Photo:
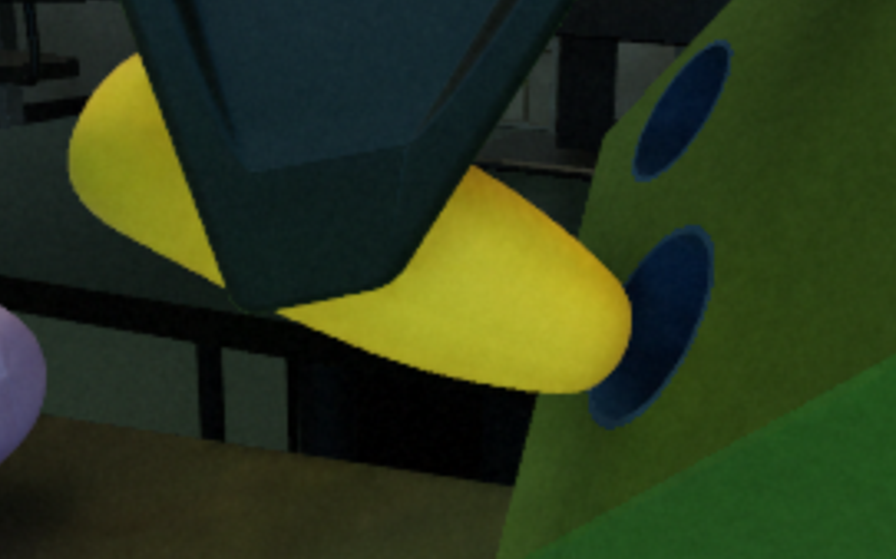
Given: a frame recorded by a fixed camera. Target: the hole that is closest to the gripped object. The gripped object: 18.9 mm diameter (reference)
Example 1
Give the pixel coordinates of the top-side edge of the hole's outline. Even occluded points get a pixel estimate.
(691, 232)
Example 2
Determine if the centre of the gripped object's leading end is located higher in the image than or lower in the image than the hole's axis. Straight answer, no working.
Lower
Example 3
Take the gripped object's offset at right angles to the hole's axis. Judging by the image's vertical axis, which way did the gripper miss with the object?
Down
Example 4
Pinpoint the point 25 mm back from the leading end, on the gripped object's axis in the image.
(379, 236)
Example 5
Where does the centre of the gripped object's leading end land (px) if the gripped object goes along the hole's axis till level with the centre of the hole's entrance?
(634, 356)
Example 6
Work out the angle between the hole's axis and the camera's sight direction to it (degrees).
66
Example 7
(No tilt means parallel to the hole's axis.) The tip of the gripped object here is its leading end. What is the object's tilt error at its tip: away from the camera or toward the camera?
The tip is off by 7° toward the camera.
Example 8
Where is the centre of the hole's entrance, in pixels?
(647, 322)
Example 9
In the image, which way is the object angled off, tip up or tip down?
Tip up
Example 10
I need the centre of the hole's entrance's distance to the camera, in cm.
8.2 cm
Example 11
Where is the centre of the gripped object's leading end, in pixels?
(621, 349)
